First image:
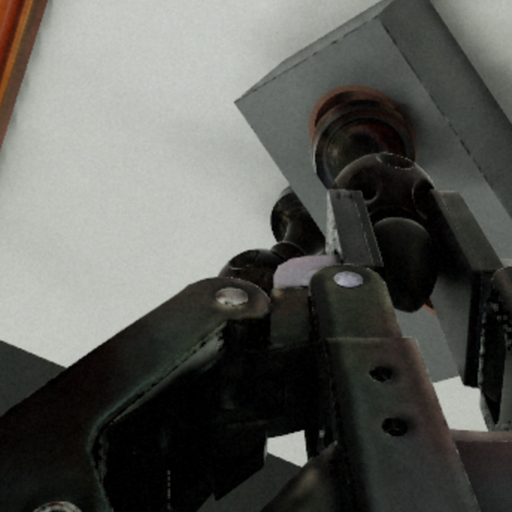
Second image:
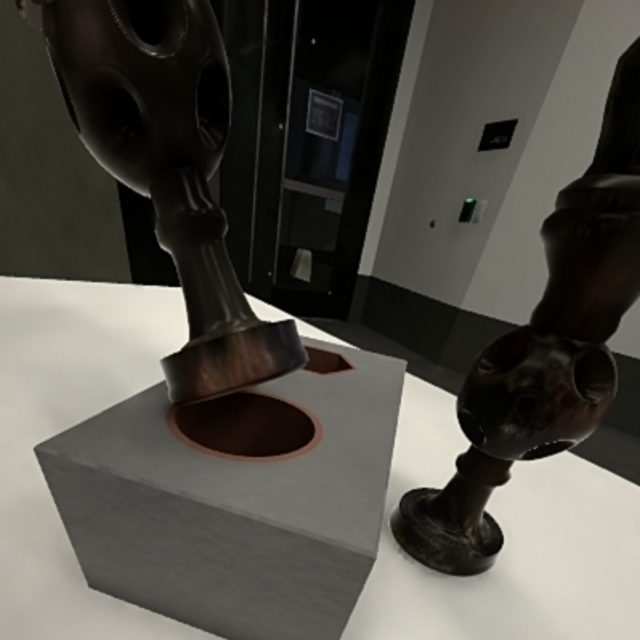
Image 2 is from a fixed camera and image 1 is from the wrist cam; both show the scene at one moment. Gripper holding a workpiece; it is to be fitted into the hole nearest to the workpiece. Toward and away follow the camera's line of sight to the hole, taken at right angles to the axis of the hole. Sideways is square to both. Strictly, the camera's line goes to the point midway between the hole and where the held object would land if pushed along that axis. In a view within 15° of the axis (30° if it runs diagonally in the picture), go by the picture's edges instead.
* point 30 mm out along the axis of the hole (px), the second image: (257, 253)
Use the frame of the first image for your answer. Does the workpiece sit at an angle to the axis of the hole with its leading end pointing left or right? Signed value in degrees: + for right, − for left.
-16
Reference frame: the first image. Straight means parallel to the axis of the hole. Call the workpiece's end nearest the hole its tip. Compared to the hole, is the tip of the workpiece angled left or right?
Left.
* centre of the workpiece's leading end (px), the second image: (242, 385)
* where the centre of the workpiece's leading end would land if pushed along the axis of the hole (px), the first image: (368, 137)
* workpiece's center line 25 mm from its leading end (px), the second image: (196, 246)
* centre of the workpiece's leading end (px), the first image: (361, 147)
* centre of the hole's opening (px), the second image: (247, 419)
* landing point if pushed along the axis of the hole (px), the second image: (240, 415)
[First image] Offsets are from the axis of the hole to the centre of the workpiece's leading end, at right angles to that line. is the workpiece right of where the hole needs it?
yes
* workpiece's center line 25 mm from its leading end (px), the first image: (373, 177)
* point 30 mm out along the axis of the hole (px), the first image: (324, 185)
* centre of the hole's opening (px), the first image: (361, 137)
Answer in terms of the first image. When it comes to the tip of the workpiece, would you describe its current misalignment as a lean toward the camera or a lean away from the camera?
Away
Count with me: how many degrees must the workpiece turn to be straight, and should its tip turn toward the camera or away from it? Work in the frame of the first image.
23 degrees, toward the camera.
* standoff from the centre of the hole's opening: 6.9 mm
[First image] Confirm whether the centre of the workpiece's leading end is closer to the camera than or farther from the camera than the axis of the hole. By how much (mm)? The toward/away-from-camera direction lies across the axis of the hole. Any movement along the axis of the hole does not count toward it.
1.6 mm closer
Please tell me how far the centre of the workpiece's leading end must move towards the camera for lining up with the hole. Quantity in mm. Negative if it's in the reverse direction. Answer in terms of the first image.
-1.6
